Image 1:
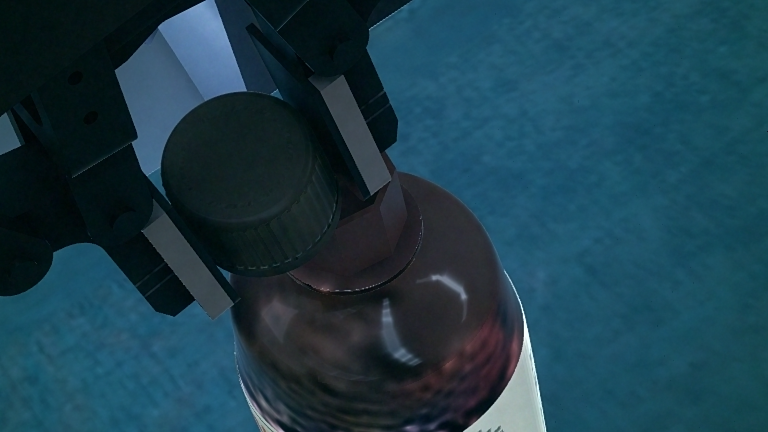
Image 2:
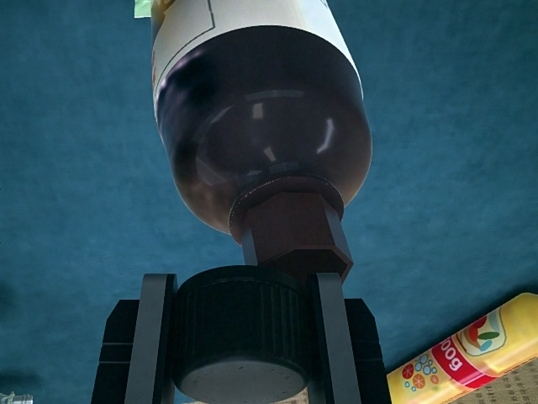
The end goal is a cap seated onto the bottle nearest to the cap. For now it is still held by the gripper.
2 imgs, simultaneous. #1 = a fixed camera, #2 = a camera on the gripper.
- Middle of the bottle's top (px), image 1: [331, 176]
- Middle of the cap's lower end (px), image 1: [264, 206]
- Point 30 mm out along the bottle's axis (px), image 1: [300, 79]
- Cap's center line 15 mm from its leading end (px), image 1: [242, 169]
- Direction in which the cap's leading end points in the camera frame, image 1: [0.20, 0.45, 0.87]
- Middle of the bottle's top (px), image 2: [301, 276]
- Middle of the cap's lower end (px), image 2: [241, 299]
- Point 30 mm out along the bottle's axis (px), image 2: [330, 399]
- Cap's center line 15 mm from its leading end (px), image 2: [242, 363]
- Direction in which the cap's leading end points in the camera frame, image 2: [-0.04, -0.80, 0.60]
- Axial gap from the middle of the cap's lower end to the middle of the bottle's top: 4.4 mm
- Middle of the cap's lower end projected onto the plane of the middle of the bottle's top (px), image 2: [239, 283]
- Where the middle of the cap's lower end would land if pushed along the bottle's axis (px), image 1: [269, 219]

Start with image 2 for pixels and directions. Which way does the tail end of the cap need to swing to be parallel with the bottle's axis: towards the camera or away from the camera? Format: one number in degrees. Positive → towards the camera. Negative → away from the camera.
4

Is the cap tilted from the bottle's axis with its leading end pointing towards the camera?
Yes

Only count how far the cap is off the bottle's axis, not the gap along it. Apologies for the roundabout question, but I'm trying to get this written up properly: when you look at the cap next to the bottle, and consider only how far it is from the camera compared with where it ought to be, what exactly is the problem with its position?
It's too close to the camera

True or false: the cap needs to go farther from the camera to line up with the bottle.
True

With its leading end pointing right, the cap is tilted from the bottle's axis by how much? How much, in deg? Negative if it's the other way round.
7

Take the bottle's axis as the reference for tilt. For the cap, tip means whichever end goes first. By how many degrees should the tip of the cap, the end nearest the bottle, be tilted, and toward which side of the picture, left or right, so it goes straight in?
7° to the left

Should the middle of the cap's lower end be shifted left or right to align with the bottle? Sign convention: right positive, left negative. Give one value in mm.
14.7

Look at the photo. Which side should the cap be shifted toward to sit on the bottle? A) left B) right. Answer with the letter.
B
